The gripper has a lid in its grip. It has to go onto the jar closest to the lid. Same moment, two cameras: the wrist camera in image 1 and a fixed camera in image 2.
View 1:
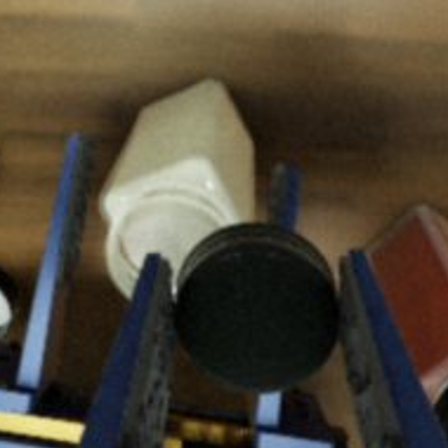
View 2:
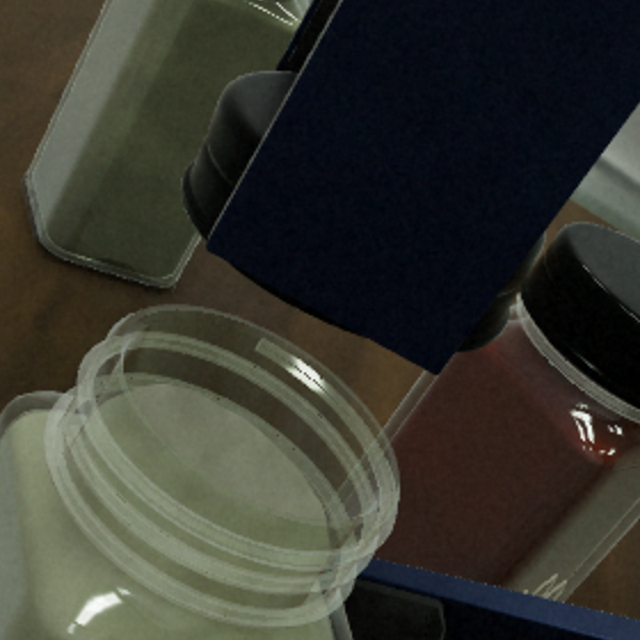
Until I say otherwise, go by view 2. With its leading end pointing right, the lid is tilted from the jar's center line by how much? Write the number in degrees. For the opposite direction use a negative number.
7
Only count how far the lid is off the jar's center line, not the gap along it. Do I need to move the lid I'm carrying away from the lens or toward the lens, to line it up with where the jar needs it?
I need to move it toward the lens.
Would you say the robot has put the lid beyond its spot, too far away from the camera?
Yes
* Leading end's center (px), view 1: (255, 295)
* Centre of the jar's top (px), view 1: (168, 264)
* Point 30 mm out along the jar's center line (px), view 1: (152, 341)
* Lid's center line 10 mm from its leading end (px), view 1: (256, 317)
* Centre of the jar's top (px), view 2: (261, 409)
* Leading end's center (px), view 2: (345, 250)
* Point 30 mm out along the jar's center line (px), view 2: (411, 176)
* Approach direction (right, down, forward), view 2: [-0.47, 0.70, 0.54]
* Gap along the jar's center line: 10.5 mm
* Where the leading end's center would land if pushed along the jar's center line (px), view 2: (301, 319)
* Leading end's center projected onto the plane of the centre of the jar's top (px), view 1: (254, 270)
